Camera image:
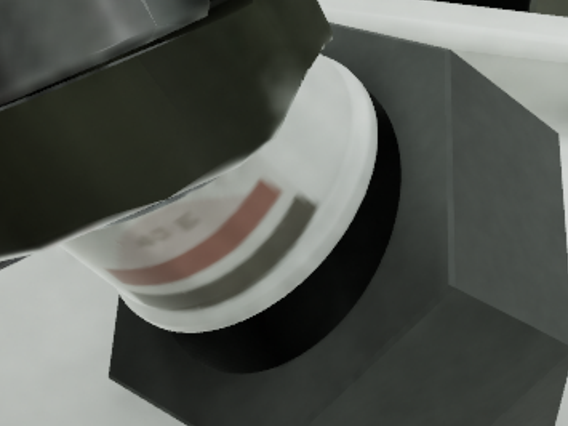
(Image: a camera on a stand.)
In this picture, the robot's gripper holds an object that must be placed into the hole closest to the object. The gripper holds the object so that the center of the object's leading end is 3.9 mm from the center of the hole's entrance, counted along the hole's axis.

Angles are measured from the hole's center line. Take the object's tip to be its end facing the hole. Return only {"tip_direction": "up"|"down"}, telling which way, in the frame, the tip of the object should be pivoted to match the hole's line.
{"tip_direction": "up"}

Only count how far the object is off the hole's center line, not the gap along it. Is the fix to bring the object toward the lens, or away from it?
Toward the lens, 3 mm.

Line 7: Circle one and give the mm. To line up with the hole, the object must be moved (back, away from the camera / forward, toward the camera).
Forward, toward the camera, 3 mm

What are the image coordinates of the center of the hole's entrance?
(273, 215)

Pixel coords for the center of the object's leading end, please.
(249, 191)

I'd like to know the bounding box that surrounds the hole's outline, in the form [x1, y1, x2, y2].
[157, 73, 401, 373]

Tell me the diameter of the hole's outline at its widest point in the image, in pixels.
321 px

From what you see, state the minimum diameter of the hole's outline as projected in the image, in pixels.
215 px

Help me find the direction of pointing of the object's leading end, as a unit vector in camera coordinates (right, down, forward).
[0.45, 0.59, 0.67]

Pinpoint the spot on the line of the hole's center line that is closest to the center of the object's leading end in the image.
(255, 206)

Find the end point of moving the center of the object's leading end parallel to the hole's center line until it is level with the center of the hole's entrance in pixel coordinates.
(267, 200)
